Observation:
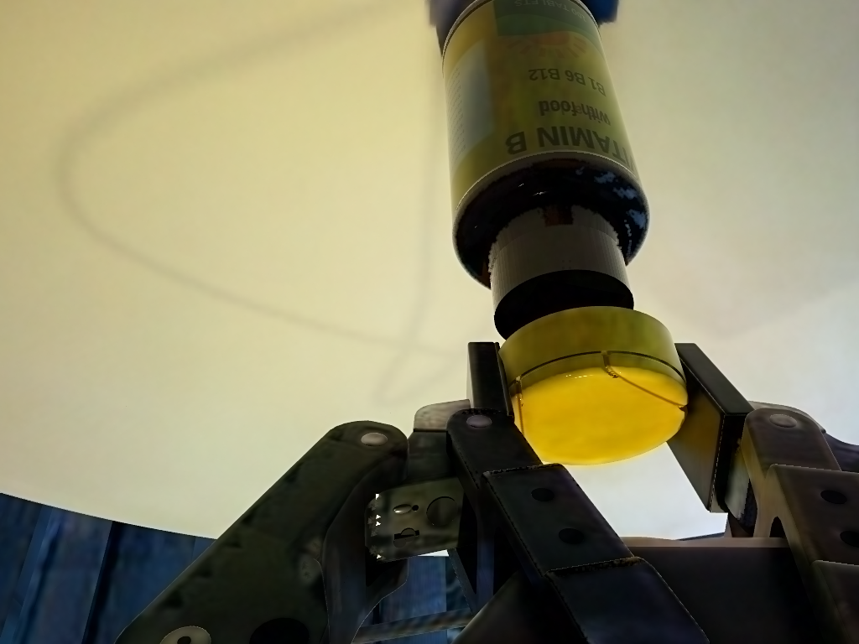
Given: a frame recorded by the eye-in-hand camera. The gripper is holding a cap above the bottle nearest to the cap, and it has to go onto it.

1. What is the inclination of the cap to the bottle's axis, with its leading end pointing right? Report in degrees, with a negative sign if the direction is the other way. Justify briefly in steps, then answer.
Leading end at [583, 359]
10 mm back along its center line: [589, 398]
If it were straight, that would be at [590, 398]
The difference has a component of 0.4 px left
At about 4.72 px/mm, that's 0.4 / 4.72 = 0.1 mm
Its back end leans asin(0.1 / 10) = 1° that way, so its leading end points right
Answer: 1
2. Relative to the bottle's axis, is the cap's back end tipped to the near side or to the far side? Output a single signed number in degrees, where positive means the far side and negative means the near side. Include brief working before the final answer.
If it were straight, the cap would be seen about 58° from end-on
It's seen about 57° from end-on
Its back end leans 58 - 57 = 1° to the near side, so its leading end points to the far side
Answer: -1
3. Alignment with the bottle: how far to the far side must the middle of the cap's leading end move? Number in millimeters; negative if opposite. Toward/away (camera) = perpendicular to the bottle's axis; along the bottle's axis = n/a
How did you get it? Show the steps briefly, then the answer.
Leading end at [583, 359], bottle at [563, 314]
Gap along the axis ≈ 11.8 mm
Pushed straight on, it lands at [575, 317]
Its miss has a component of 5.4 px to the far side
Scale that way ≈ 2.5 px/mm
Offset = 5.4 / 2.5 = 2.2 mm
Answer: -2.2
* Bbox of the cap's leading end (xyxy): [495, 305, 673, 404]
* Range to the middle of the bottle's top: 17.1 cm
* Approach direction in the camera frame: [-0.02, -0.81, 0.59]
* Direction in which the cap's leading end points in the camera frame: [-0.01, -0.80, 0.60]
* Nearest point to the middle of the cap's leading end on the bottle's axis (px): [570, 356]
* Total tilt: 1°
